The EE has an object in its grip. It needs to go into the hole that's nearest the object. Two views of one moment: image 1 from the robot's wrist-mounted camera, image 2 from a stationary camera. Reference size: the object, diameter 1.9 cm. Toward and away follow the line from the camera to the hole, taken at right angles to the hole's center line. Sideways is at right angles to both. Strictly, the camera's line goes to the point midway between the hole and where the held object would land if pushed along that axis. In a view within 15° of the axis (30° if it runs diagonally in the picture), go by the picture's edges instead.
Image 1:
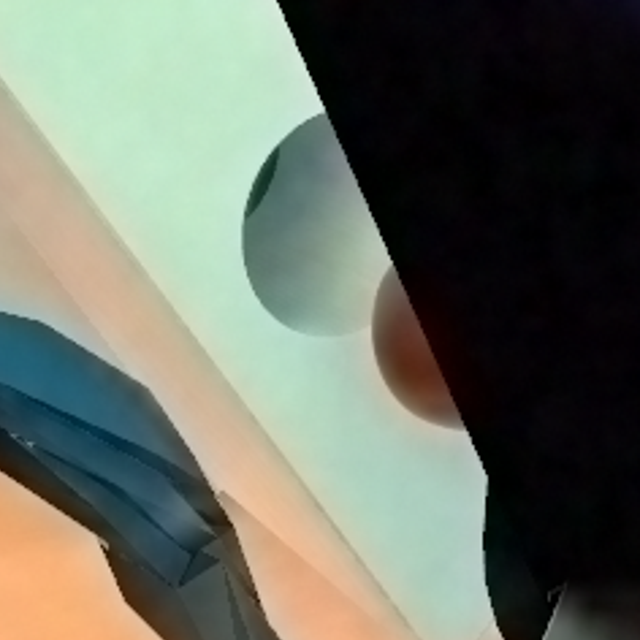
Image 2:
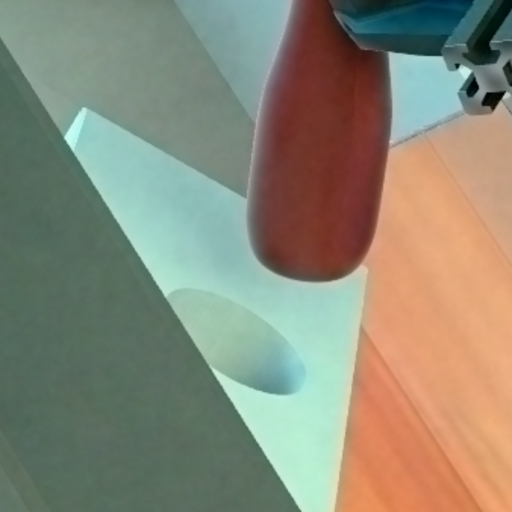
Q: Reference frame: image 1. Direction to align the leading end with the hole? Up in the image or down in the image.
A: Up
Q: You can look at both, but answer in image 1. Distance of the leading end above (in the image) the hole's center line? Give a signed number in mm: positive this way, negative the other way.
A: -6.1
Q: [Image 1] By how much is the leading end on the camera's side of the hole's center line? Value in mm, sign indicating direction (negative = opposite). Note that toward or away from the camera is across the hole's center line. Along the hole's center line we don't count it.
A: -6.0
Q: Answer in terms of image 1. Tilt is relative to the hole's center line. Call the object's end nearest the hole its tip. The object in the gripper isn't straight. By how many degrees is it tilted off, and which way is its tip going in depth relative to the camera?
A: 6°, tip toward the camera
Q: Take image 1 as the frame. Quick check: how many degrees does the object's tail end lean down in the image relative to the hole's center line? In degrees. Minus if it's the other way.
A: -23
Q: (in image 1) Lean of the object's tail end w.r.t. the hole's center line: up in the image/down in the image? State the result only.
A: Up
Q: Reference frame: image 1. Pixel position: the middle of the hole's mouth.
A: (343, 220)
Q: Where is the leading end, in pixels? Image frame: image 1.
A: (423, 331)
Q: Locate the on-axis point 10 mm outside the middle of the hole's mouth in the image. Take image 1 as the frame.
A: (389, 242)
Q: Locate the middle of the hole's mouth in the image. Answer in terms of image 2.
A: (235, 341)
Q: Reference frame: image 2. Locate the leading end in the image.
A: (305, 258)
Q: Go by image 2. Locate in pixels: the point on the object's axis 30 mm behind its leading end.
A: (331, 71)
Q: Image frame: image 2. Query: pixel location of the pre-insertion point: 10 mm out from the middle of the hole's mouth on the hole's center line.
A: (270, 287)
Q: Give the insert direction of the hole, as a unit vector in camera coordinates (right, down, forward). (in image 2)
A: [-0.52, 0.75, 0.42]
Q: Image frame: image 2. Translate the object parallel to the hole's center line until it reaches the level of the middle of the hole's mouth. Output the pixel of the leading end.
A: (260, 328)
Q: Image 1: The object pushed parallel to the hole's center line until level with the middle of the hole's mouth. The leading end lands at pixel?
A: (360, 298)
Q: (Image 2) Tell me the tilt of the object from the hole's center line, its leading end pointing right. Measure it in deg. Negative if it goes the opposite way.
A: 22
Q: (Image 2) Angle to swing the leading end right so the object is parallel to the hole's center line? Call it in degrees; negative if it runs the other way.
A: -22
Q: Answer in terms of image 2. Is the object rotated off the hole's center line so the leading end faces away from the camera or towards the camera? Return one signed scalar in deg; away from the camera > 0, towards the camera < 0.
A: 8
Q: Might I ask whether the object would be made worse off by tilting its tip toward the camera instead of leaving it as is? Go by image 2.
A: No
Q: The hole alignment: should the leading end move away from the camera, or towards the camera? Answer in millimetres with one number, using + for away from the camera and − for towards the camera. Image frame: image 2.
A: -8.4
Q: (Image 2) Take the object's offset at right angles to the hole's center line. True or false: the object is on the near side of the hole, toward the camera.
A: False
